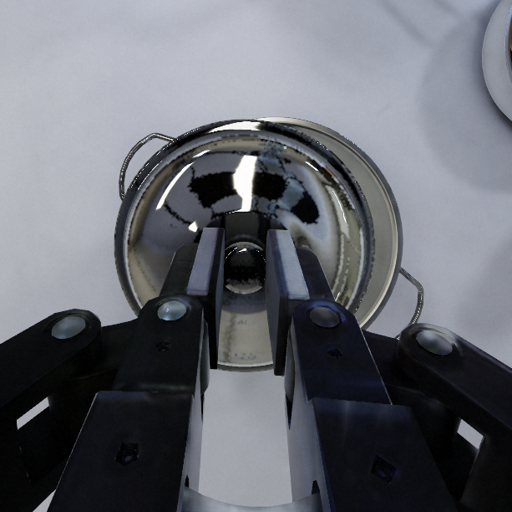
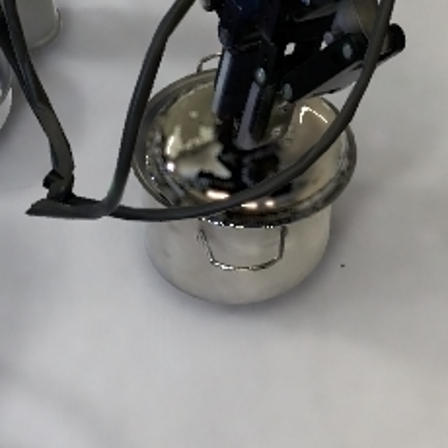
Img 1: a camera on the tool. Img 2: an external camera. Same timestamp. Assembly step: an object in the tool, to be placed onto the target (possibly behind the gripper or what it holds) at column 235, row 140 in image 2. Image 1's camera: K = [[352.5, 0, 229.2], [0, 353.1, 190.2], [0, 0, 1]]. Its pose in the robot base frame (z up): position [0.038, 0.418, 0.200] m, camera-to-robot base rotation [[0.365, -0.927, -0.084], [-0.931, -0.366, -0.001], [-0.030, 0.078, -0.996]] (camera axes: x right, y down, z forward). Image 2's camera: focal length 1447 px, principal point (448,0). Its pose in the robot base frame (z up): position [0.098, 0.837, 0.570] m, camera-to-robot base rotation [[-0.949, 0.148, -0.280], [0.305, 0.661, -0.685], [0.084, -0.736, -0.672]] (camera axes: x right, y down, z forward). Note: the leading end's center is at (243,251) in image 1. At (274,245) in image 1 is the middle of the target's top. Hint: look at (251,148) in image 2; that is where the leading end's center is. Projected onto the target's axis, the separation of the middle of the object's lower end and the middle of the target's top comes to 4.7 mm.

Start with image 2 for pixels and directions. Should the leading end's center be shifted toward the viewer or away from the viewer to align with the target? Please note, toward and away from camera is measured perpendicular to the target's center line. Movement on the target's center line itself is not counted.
away

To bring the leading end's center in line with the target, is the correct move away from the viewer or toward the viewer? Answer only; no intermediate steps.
away

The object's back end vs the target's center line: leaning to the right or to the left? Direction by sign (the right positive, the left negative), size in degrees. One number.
3

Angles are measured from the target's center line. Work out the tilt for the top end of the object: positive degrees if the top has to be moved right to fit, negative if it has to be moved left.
-3°

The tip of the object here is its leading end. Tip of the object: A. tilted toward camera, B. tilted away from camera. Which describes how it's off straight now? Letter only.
A

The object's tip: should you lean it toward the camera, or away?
away
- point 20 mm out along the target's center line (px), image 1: (280,260)
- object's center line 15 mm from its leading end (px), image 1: (243,266)
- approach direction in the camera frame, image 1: [0.03, -0.08, 1.00]
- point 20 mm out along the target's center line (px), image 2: (234,110)
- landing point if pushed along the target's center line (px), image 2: (251,155)
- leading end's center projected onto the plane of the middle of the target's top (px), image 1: (243,248)
